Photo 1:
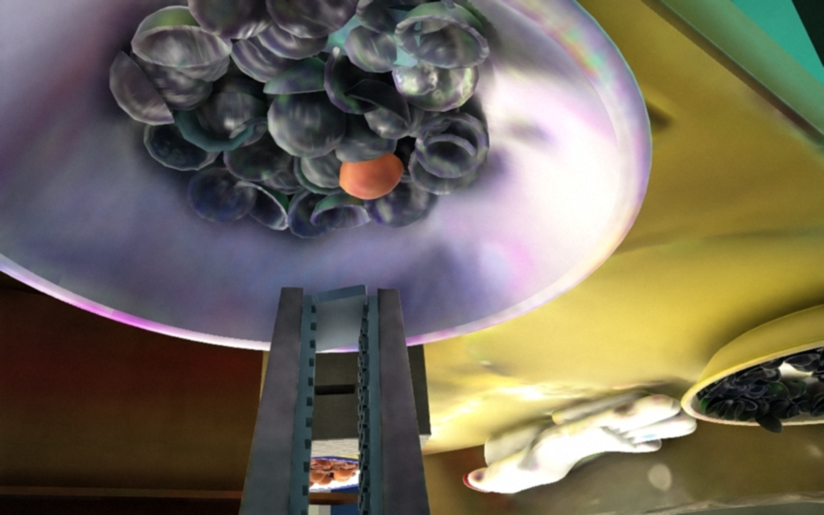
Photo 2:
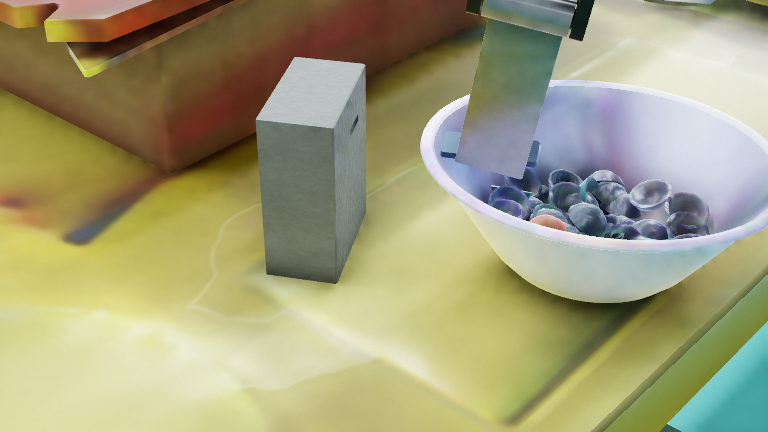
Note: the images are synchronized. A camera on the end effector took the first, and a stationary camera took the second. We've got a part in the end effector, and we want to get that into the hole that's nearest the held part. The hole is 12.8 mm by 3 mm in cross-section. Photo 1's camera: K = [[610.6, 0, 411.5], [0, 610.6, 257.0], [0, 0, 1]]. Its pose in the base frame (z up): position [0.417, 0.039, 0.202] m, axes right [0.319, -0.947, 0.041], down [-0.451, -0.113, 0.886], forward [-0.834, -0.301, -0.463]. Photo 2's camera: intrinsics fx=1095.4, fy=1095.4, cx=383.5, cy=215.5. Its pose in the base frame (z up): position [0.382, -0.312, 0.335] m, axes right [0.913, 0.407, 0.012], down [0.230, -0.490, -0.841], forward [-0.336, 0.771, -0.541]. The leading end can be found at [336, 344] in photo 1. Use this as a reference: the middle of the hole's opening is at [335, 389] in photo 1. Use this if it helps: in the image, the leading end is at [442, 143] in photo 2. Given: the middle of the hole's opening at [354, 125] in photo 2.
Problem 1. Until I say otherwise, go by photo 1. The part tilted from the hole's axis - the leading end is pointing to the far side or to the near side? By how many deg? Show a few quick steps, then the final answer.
If it were straight, the part would be seen about 20° from end-on
It's seen about 19° from end-on
Its back end leans 20 - 19 = 1° to the near side, so its leading end points to the far side
Answer: Far side, 1°
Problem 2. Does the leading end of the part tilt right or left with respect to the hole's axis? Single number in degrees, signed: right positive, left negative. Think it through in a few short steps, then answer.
Leading end at [336, 344]
30 mm back along its center line: [340, 301]
If it were straight, that would be at [337, 298]
The difference has a component of 3.4 px right
At about 4.56 px/mm, that's 3.4 / 4.56 = 0.7 mm
Its back end leans asin(0.7 / 30) = 1° that way, so its leading end points left
Answer: -1
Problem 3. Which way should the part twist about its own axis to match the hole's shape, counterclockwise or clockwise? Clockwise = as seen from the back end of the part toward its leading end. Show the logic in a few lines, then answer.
Across its leading end, its midline runs from [313, 349] to [357, 340]
Matched to the hole, that would run from [313, 345] to [358, 344]
So it's rolled about 11° counterclockwise
Answer: Clockwise
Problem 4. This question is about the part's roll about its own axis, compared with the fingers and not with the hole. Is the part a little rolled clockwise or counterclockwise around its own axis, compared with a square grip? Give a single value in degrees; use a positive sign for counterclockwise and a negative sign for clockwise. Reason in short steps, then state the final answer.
Across its leading end, its midline runs from [313, 349] to [357, 340]
Square in the fingers, that would run from [313, 344] to [358, 345]
So it's rolled about 13° counterclockwise
Answer: 13
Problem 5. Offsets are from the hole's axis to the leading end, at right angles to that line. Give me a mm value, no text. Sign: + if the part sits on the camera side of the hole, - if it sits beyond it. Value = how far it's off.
-3.2
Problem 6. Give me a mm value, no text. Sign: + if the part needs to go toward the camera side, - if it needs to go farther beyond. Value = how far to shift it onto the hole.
3.2
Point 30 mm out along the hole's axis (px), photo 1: [335, 358]
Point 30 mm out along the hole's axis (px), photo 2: [437, 134]
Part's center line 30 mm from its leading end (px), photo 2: [526, 152]
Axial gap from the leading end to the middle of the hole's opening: 31.9 mm
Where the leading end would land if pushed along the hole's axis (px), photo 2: [354, 133]
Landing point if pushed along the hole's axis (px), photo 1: [335, 379]
